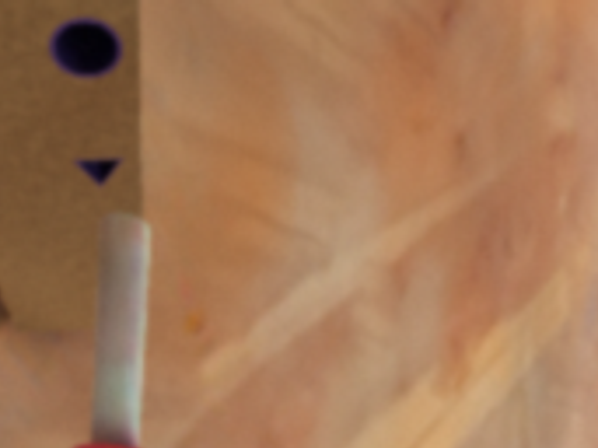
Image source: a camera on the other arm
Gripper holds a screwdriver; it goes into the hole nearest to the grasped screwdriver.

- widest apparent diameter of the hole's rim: 63 px
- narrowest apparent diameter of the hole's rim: 51 px
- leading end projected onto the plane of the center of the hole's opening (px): [112, 53]

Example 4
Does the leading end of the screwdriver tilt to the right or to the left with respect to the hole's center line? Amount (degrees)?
8° right

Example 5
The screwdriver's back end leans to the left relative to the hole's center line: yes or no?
yes
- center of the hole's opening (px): [86, 49]
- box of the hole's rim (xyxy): [54, 22, 117, 74]

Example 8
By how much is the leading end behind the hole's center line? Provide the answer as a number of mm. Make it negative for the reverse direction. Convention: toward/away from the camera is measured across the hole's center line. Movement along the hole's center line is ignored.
0.8
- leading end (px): [124, 226]
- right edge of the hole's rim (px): [117, 48]
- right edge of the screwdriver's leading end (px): [150, 230]
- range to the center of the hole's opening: 14.9 cm
